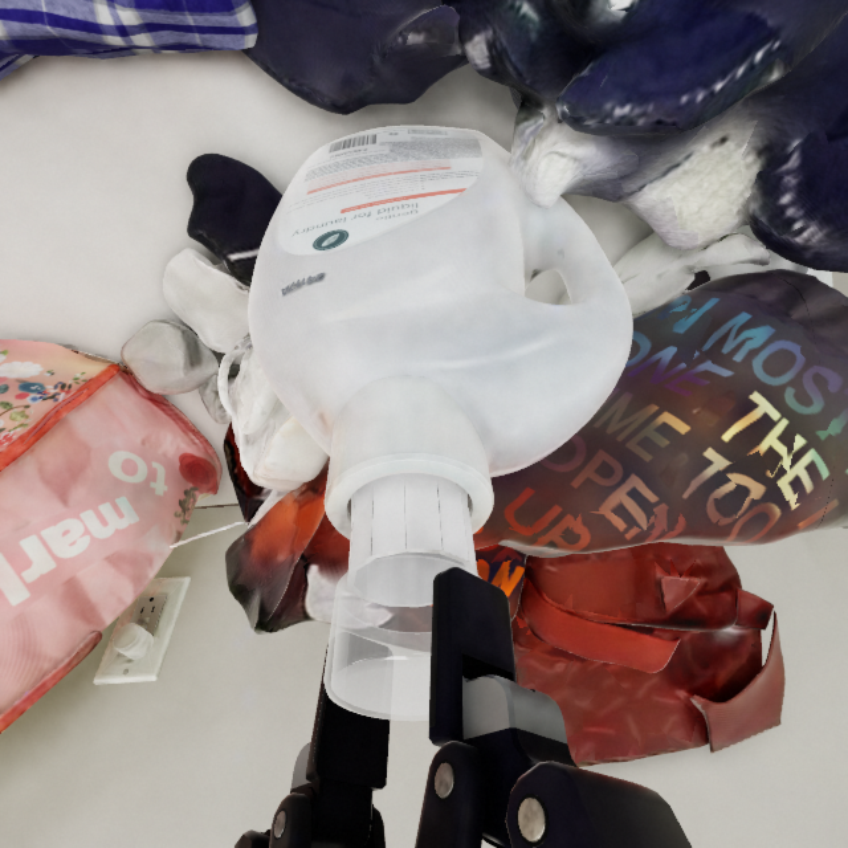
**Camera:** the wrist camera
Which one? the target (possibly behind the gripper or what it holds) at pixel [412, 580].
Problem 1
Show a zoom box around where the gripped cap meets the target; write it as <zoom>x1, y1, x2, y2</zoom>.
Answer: <zoom>330, 530, 540, 740</zoom>
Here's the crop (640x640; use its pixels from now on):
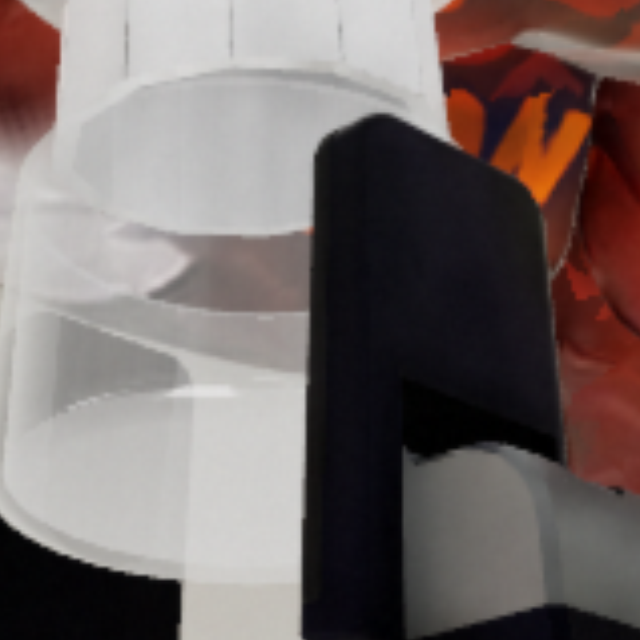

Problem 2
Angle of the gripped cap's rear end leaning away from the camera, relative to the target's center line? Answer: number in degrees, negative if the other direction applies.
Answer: -4.9

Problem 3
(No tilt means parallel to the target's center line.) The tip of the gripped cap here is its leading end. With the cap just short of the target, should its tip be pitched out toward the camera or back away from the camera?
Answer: Out toward the camera

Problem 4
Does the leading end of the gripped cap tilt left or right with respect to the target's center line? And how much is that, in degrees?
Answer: 3.7° right

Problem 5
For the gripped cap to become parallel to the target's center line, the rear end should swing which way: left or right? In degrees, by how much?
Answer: 3.7° right

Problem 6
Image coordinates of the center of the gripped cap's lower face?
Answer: (252, 208)

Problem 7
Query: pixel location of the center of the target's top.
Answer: (251, 155)

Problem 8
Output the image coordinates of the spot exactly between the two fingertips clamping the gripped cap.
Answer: (239, 236)

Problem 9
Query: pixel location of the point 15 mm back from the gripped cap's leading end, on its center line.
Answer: (246, 365)

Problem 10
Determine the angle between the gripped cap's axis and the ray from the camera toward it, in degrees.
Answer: 62.0

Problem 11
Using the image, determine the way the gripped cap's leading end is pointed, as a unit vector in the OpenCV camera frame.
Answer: [0.02, -0.66, 0.75]

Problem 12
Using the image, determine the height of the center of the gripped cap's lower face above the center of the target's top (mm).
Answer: 5.2

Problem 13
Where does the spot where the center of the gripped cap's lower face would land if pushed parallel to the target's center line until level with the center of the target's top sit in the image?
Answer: (250, 158)
